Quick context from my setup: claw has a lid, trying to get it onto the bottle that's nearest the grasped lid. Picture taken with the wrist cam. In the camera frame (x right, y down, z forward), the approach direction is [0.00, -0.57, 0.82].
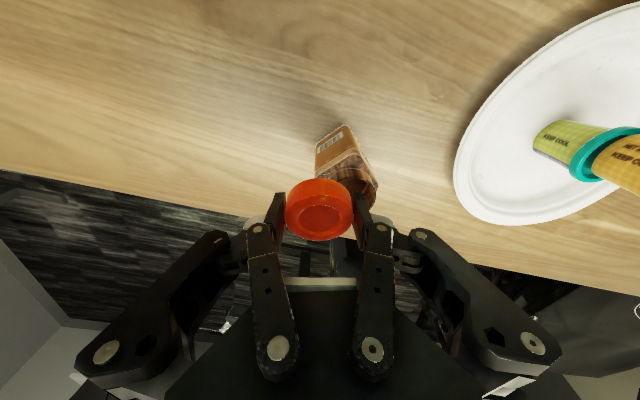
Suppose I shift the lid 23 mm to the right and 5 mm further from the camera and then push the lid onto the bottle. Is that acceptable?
Not yet. Tilt the lid's tail end 8° nearer to the camera, pivoting on its leading end. Then make that move, and push it straight on.
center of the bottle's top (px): (350, 198)
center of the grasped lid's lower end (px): (318, 203)
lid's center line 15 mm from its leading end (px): (319, 219)
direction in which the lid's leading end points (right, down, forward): [-0.03, -0.68, 0.73]
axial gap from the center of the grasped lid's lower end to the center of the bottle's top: 8 mm
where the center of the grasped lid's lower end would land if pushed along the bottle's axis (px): (318, 196)
